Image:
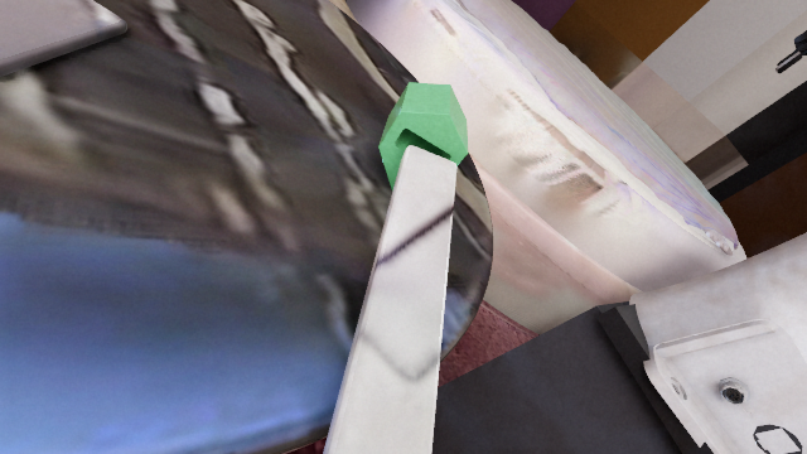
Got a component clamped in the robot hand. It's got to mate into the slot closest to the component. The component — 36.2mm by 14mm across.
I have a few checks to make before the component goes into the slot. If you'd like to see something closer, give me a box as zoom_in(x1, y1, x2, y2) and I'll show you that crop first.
zoom_in(310, 50, 590, 330)
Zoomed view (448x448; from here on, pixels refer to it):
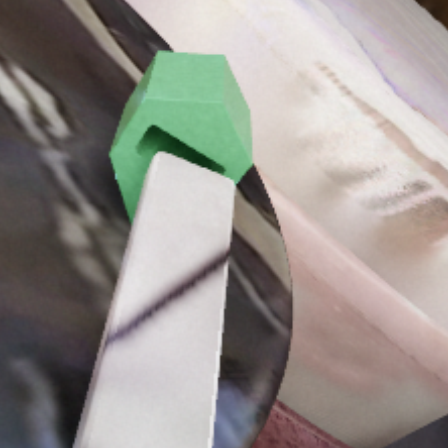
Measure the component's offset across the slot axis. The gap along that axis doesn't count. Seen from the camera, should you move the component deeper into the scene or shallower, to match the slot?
Shallower
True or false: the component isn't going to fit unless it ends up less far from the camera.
True
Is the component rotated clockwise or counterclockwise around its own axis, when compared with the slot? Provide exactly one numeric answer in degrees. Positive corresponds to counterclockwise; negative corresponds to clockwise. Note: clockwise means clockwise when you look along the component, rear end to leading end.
10
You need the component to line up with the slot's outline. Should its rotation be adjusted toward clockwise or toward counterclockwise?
It should be adjusted toward clockwise.
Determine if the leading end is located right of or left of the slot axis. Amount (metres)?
Right, 0.0054 m
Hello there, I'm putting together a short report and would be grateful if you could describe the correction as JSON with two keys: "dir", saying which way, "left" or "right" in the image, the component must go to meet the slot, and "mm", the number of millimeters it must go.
{"dir": "left", "mm": 5.4}
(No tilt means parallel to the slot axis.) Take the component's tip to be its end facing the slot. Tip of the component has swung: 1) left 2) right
2
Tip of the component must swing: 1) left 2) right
1
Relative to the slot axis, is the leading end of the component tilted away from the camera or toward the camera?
Toward
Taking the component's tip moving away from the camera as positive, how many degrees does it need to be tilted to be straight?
6°
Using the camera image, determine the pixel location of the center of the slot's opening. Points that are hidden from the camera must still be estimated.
[180, 160]
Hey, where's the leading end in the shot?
[191, 175]
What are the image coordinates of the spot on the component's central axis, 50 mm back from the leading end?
[176, 258]
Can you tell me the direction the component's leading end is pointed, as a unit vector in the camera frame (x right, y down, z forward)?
[0.16, -0.73, 0.67]
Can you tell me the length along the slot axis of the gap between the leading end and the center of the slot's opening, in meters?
0.0045 m
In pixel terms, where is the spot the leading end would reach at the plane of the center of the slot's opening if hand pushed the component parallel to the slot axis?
[191, 170]
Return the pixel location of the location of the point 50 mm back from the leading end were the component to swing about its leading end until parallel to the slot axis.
[183, 248]
